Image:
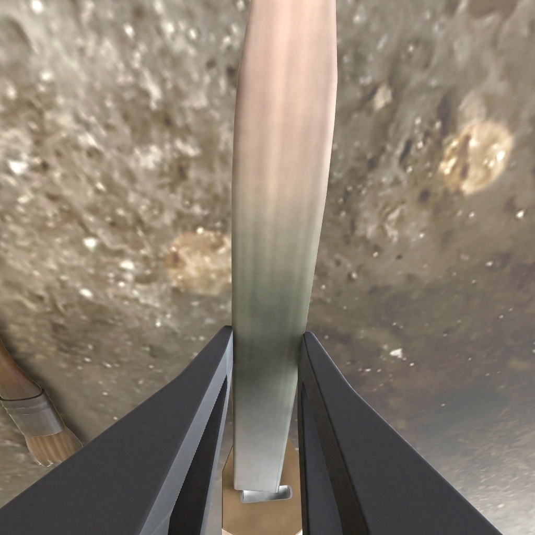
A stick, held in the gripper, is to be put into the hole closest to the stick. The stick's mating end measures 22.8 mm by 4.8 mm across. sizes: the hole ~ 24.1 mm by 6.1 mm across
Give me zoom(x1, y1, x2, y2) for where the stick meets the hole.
zoom(190, 360, 340, 510)
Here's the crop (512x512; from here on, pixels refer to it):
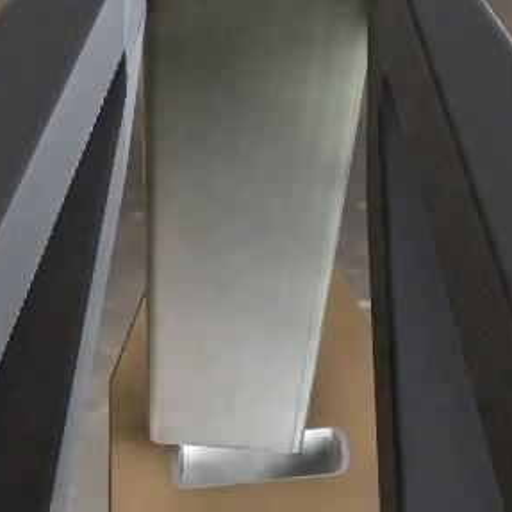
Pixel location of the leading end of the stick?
(225, 435)
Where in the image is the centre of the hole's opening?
(260, 456)
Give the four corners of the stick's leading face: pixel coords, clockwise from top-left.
(150, 413), (301, 425), (301, 458), (146, 446)
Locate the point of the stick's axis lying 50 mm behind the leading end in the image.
(238, 262)
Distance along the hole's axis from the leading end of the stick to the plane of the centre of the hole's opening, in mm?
1.3 mm
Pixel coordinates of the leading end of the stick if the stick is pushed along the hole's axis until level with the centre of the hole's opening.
(224, 440)
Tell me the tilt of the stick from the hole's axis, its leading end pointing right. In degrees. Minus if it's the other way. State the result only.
-0.6
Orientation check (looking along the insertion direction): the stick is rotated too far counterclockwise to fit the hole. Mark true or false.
False
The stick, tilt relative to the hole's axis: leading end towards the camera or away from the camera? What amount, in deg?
Away, 3.6 deg
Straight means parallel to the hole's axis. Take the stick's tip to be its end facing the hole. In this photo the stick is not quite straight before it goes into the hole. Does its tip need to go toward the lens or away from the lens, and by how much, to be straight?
Toward the lens, 3.6°
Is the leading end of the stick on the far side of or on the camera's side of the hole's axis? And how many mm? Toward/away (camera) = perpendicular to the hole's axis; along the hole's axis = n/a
Far side, 1.8 mm
